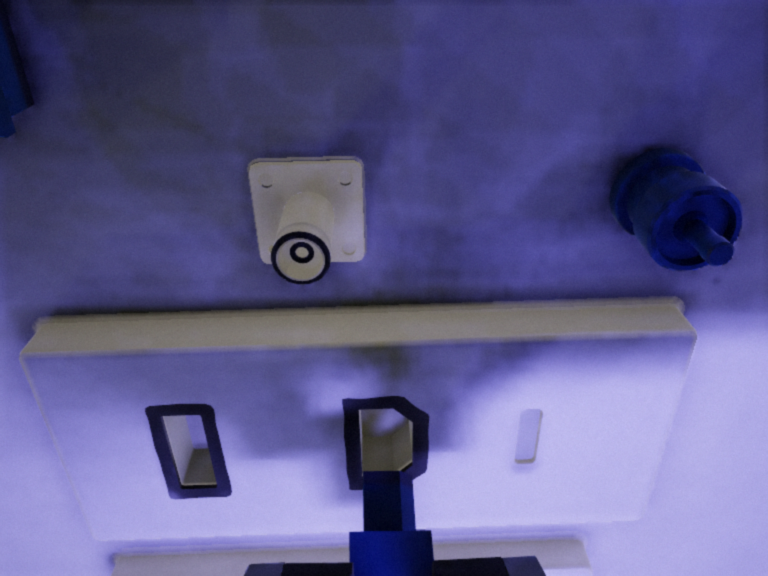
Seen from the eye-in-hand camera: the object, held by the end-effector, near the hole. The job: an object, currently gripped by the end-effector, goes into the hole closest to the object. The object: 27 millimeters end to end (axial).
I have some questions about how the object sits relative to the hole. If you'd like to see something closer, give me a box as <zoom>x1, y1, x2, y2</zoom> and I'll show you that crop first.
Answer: <zoom>270, 306, 540, 576</zoom>
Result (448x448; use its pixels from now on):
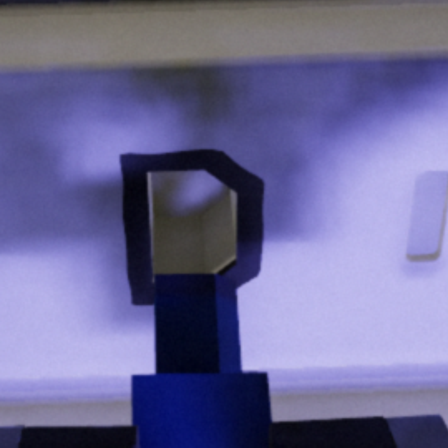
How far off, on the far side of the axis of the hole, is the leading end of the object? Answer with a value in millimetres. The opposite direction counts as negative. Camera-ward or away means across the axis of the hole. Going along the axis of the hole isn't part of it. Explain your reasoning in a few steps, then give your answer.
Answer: Leading end at [196, 305], hole at [193, 231]
Gap along the axis ≈ 10.8 mm
Pushed straight in, it lands at [193, 229]
Its miss has a component of 1.5 px closer to the camera
Scale that way ≈ 6.32 px/mm
Offset = 1.5 / 6.32 = 0.2 mm
So: -0.2
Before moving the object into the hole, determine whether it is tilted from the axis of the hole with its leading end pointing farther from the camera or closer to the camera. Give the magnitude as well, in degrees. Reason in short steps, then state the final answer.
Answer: If it were straight, the object would be seen about 49° from end-on
It's seen about 68° from end-on
Its tail end leans 68 - 49 = 19° farther from the camera, so its leading end points closer to the camera
So: closer, 19 degrees
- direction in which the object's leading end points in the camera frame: [-0.03, -0.77, 0.64]
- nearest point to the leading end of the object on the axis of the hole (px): [196, 306]
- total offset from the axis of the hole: 0.2 mm
